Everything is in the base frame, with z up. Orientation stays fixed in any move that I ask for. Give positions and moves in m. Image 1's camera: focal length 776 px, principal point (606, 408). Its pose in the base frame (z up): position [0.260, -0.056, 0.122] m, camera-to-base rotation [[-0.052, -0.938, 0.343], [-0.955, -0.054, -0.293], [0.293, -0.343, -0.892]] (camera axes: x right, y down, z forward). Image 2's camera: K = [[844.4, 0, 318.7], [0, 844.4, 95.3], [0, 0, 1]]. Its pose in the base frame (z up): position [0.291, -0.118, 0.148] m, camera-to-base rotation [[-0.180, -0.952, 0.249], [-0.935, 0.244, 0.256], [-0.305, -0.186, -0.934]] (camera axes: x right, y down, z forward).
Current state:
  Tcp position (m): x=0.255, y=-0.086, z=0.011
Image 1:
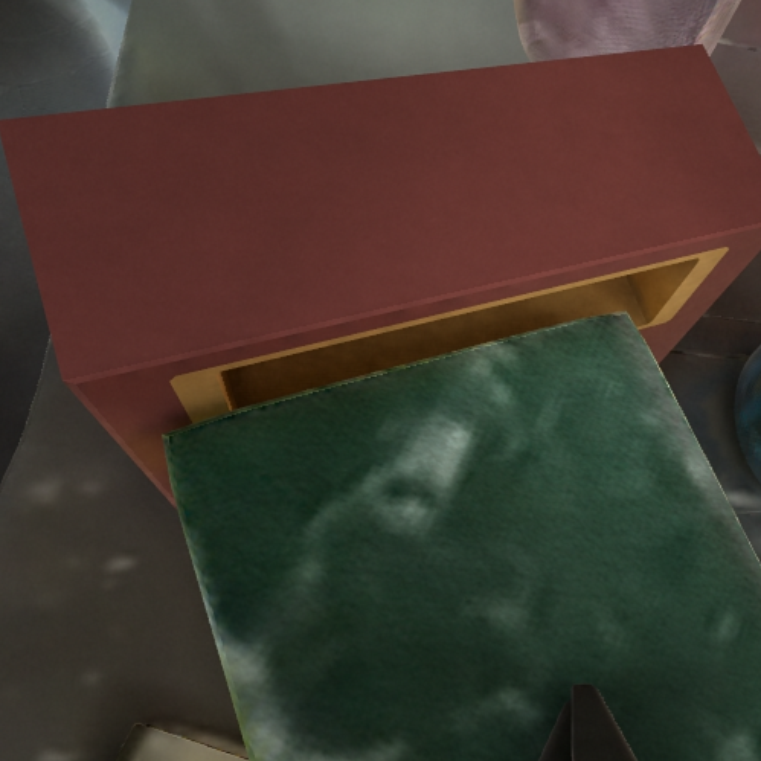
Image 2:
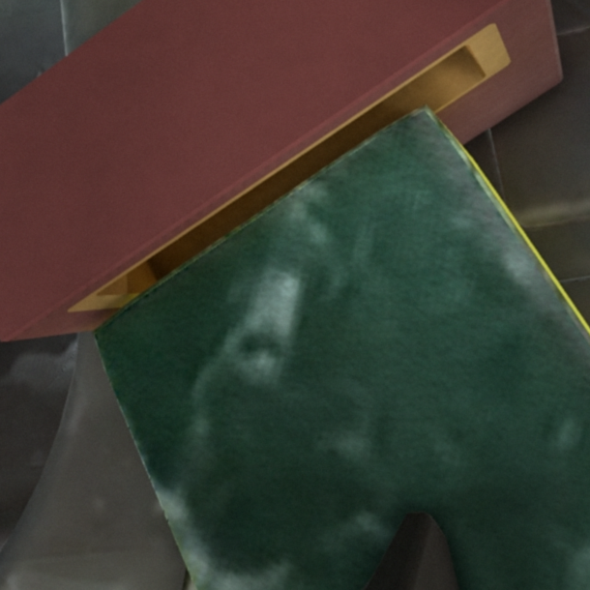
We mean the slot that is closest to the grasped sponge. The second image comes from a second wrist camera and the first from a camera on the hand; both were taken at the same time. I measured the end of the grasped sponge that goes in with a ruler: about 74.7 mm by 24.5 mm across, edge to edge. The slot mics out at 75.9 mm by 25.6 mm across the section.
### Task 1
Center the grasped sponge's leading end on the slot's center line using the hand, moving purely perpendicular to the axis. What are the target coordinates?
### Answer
x=0.259, y=-0.096, z=0.020
